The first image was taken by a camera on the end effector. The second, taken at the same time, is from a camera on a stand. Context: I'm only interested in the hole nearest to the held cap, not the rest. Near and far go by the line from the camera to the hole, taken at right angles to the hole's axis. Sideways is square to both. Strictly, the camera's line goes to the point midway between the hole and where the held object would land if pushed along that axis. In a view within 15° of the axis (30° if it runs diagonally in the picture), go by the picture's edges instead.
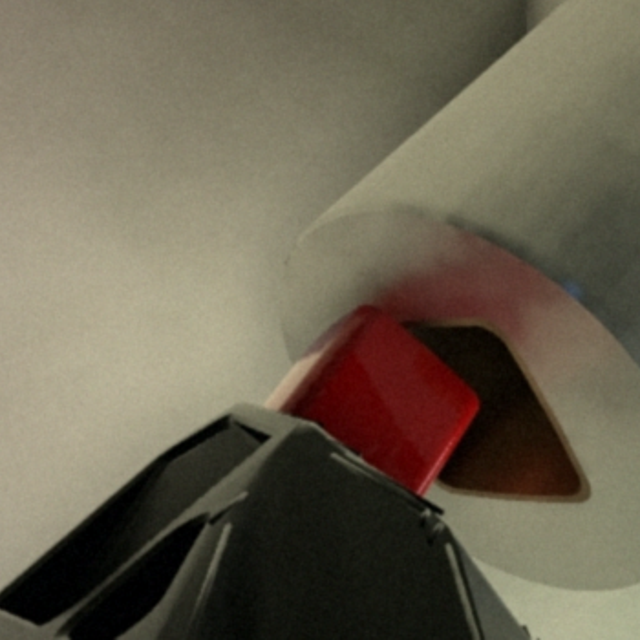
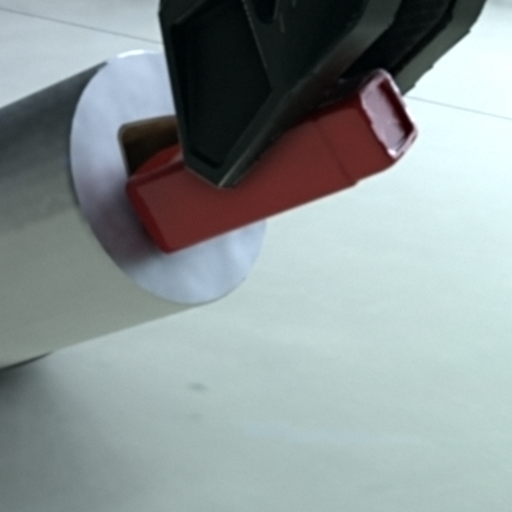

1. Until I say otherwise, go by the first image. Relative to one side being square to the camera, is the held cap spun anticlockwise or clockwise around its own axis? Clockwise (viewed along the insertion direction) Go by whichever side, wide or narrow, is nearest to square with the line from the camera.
Clockwise
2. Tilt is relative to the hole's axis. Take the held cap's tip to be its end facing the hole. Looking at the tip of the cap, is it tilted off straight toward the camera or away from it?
Toward
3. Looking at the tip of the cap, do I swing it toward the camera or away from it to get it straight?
Away
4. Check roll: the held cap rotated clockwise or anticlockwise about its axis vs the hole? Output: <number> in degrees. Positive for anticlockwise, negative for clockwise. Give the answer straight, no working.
21
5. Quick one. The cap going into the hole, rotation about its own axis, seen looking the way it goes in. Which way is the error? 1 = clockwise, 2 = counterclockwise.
2
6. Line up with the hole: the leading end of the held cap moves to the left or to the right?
Right
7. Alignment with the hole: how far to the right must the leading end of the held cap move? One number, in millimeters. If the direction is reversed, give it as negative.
6
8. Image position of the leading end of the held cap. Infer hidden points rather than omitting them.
(392, 373)
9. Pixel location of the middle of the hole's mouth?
(464, 413)
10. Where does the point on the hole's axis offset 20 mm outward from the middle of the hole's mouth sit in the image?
(283, 628)
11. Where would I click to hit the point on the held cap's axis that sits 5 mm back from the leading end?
(355, 425)
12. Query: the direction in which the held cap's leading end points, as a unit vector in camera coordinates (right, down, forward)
[0.52, -0.64, 0.57]
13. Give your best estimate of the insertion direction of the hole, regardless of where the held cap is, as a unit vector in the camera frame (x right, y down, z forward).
[0.59, -0.55, 0.59]
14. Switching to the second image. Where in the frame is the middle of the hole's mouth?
(174, 176)
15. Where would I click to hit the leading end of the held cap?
(163, 203)
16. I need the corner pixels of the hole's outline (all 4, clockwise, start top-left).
(116, 128), (198, 114), (230, 221), (150, 241)
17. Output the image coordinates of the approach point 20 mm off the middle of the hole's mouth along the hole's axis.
(287, 133)
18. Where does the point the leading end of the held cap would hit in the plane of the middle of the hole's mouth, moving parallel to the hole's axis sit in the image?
(156, 205)
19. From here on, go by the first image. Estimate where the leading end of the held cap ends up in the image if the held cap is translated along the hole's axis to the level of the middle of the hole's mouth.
(402, 362)
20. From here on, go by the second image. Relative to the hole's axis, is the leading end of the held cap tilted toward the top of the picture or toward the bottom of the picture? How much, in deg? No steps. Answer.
1° down
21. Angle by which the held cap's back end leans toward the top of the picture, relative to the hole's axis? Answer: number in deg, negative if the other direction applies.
1
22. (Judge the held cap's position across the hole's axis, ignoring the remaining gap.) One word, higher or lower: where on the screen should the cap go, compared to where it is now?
higher
